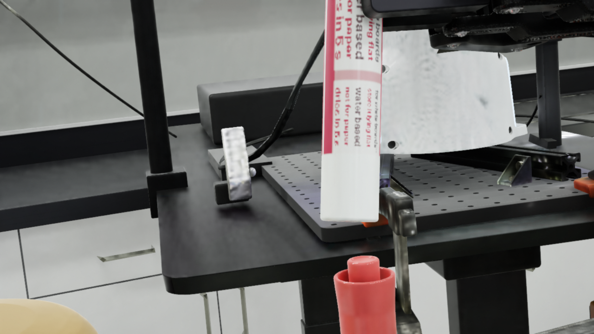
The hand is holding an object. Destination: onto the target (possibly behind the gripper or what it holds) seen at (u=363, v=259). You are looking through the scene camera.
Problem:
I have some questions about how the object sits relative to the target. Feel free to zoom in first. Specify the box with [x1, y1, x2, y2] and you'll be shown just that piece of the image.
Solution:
[220, 110, 440, 330]
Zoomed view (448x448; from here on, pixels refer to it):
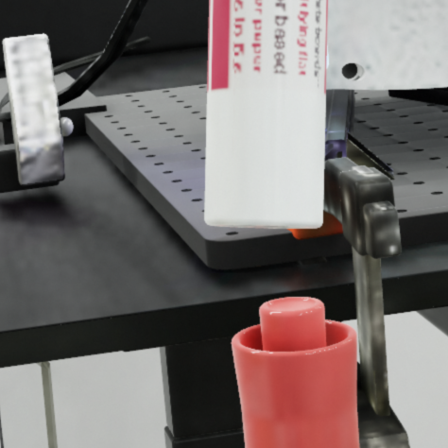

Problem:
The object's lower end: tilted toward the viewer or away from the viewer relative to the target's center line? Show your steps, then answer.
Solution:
If it were straight, the object would be seen about 78° from end-on
It's seen about 91° from end-on
Its rear end leans 91 - 78 = 13° away from the viewer, so its lower end points toward the viewer
So: Toward

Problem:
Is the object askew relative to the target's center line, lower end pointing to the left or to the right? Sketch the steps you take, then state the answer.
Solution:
Lower end at [263, 226]
20 mm back along its center line: [266, 87]
If it were straight, that would be at [252, 88]
The difference has a component of 13.7 px to the right
At about 7.03 px/mm, that's 13.7 / 7.03 = 1.9 mm
Its rear end leans asin(1.9 / 20) = 5° that way, so its lower end points to the left
So: Left

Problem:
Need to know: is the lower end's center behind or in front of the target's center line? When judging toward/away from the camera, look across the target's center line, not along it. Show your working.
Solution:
Lower end at [263, 226], target at [291, 304]
Gap along the axis ≈ 13.7 mm
Pushed straight on, it lands at [270, 319]
Its miss has a component of 14.1 px toward the viewer
Scale that way ≈ 1.81 px/mm
Offset = 14.1 / 1.81 = 7.8 mm
So: In front

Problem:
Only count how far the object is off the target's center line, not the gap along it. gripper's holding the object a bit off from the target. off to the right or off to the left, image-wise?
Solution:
to the left
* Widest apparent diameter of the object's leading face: 118 px
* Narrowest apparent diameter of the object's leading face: 3 px
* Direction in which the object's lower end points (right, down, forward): [-0.03, 1.00, -0.09]
